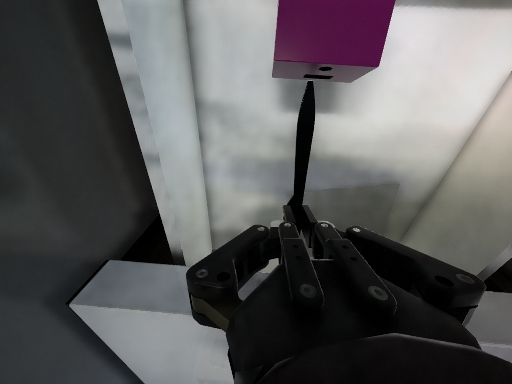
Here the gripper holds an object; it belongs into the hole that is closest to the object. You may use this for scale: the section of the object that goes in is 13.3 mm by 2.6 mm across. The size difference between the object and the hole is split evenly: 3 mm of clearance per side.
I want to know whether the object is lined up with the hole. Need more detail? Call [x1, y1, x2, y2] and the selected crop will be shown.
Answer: [260, 40, 360, 140]
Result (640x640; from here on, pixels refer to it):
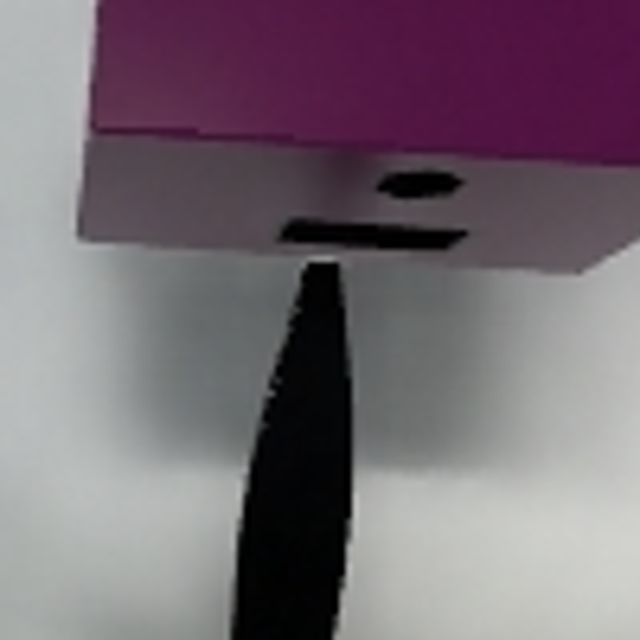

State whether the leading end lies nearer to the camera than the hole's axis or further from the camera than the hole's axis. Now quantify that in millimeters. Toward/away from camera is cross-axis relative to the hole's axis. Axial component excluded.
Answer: Hard to tell from this view: somewhere between 4.0 mm nearer and 6.0 mm further. A closer look or another angle would help.

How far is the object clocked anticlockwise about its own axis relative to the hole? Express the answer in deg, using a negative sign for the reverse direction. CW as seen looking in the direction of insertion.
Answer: -2
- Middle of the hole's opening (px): (369, 236)
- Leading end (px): (322, 263)
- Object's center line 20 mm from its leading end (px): (303, 457)
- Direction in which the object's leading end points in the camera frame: [0.01, -0.94, -0.34]
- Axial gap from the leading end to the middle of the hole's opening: 2.2 mm
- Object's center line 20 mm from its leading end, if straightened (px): (294, 456)
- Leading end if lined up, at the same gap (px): (365, 259)
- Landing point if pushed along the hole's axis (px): (325, 241)
